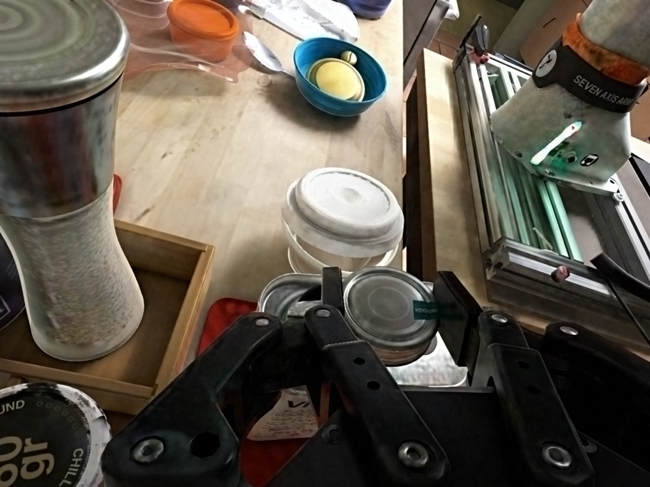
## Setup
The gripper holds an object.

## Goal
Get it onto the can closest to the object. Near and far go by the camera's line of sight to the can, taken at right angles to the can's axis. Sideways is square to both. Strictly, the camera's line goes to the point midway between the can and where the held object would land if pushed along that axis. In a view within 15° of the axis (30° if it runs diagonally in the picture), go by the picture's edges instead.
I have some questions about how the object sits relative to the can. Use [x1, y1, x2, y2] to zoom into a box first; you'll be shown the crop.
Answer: [250, 257, 480, 487]
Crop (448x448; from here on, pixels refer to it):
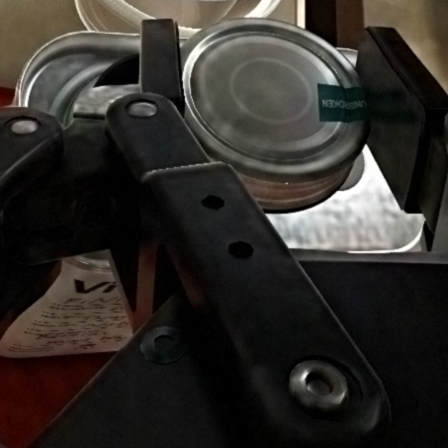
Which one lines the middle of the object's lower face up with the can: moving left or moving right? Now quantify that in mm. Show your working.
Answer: Bottom at (258, 126), can at (165, 124)
Gap along the axis ≈ 14.9 mm
Pushed straight on, it lands at (231, 152)
Its miss has a component of 67.4 px right
Scale that way ≈ 4.33 px/mm
Offset = 67.4 / 4.33 = 15.6 mm
Answer: Left, 15.6 mm
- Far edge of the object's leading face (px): (305, 71)
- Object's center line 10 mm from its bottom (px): (267, 97)
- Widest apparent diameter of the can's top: 165 px
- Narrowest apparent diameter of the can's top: 139 px
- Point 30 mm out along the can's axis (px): (214, 63)
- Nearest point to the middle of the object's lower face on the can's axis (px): (188, 95)
